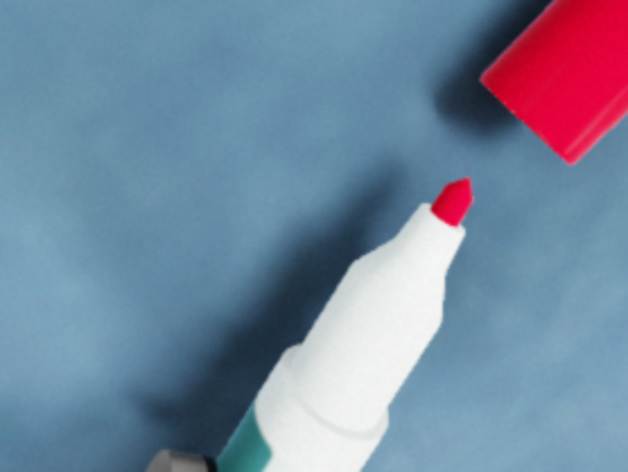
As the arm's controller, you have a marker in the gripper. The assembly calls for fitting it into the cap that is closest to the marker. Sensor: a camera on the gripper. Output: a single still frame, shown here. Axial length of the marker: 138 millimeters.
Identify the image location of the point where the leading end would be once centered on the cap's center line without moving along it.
(472, 174)
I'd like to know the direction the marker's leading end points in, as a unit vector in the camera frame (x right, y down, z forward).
[0.52, -0.85, -0.09]
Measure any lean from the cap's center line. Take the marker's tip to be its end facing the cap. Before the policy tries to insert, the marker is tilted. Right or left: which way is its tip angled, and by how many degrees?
Left, 12 degrees
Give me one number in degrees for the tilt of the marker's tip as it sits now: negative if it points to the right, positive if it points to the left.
+12°
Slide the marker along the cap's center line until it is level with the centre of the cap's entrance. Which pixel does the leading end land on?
(524, 122)
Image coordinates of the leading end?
(469, 176)
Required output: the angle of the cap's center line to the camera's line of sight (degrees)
90°
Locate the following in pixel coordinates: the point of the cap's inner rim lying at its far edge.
(523, 122)
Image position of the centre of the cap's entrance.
(523, 122)
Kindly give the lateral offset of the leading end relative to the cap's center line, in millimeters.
3.9 mm
